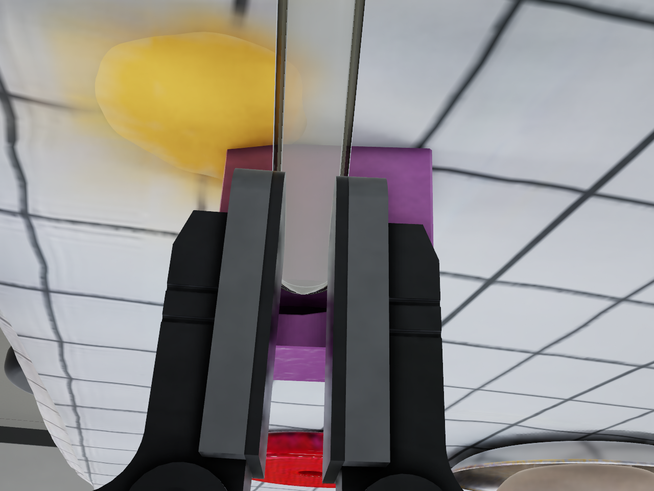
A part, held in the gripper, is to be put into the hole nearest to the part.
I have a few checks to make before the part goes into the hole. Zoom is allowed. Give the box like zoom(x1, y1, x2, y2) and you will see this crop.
zoom(200, 160, 410, 370)
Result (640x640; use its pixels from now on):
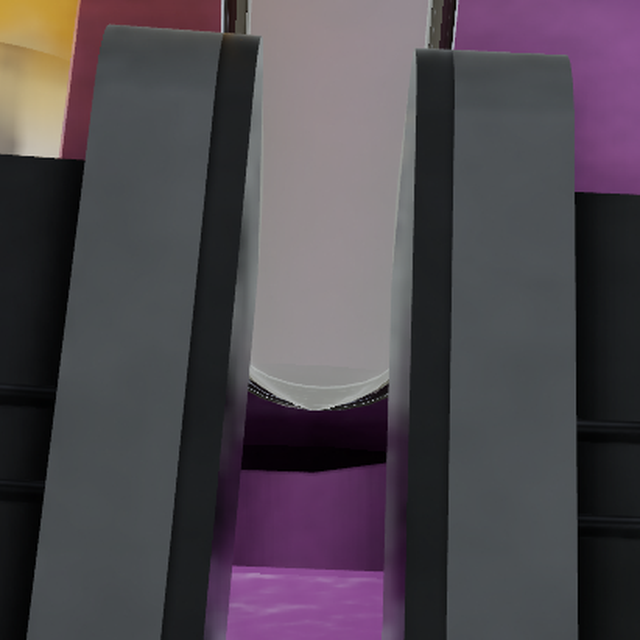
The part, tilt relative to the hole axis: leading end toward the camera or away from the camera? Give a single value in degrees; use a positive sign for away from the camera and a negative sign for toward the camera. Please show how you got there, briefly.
Leading end at [314, 406]
20 mm back along its center line: [329, 170]
If it were straight, that would be at [296, 244]
The difference has a component of 73.9 px away from the camera
At about 18.72 px/mm, that's 73.9 / 18.72 = 3.9 mm
Its back end leans asin(3.9 / 20) = 11° that way, so its leading end points toward the camera
Answer: -11
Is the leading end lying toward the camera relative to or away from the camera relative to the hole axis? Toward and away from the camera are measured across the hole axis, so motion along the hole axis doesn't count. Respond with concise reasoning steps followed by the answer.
Leading end at [314, 406], hole at [280, 417]
Gap along the axis ≈ 2.5 mm
Pushed straight in, it lands at [316, 423]
Its miss has a component of 11.4 px toward the camera
Scale that way ≈ 16.67 px/mm
Offset = 11.4 / 16.67 = 0.7 mm
Answer: Toward
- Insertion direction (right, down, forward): [0.01, 0.44, 0.90]
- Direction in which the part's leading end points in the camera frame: [-0.06, 0.62, 0.79]
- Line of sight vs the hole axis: 22°
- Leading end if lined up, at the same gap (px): [277, 399]
